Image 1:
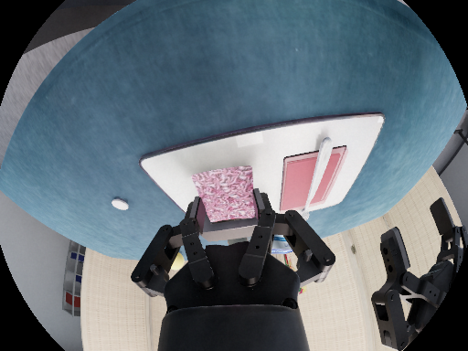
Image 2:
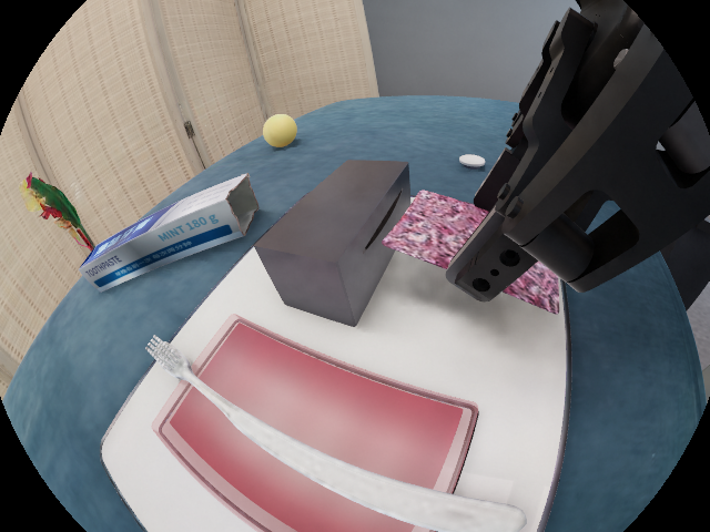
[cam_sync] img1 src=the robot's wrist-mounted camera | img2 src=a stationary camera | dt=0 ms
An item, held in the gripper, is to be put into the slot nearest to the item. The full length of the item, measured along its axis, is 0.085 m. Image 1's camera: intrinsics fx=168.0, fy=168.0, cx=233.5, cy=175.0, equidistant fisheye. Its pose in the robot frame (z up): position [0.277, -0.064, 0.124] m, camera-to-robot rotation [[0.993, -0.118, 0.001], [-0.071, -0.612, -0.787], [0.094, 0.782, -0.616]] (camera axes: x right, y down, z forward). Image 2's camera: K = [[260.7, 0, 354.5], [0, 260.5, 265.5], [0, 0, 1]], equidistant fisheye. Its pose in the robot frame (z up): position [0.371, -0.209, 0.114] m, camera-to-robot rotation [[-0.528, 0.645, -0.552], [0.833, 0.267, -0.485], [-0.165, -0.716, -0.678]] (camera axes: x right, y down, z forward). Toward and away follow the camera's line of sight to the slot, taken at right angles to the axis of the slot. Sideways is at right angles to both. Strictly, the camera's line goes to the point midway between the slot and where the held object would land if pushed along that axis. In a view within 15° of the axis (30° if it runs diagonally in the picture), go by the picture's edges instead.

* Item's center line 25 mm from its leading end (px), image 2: [449, 229]
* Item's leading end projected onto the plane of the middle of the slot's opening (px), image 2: [384, 212]
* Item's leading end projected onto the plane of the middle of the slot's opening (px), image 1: [234, 222]
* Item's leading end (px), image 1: [232, 219]
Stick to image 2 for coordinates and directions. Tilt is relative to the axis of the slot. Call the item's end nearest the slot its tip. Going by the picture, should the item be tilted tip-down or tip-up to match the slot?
tip-down
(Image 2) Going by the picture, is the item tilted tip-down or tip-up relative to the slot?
tip-up
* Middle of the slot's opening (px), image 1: [232, 219]
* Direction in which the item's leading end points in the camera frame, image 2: [-0.86, -0.34, 0.37]
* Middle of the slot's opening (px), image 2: [386, 218]
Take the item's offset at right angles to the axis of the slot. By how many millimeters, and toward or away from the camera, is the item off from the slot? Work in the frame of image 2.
4.0 mm toward the camera.
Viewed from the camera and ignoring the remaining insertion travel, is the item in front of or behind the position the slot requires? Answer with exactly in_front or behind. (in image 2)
in_front
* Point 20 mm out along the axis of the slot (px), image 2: [422, 222]
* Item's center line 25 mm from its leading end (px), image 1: [229, 208]
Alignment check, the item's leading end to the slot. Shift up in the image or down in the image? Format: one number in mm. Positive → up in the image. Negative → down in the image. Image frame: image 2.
-3.0
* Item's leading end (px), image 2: [402, 214]
